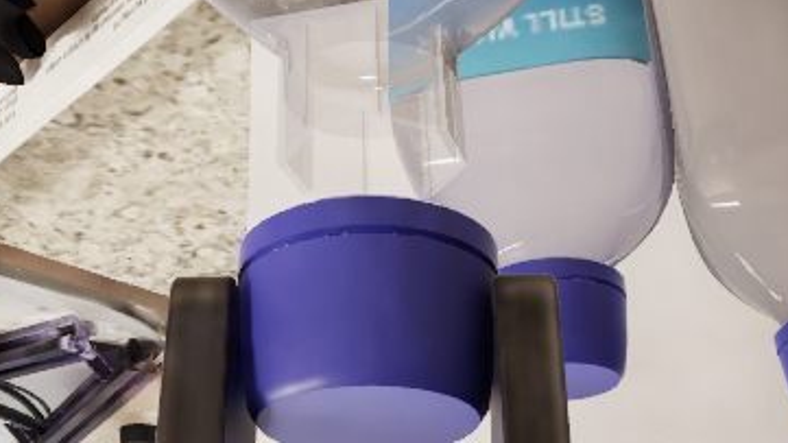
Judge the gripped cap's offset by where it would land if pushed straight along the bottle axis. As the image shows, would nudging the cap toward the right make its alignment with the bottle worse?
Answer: No

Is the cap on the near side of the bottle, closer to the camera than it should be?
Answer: Yes

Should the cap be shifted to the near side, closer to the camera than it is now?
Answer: No

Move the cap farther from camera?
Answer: Yes
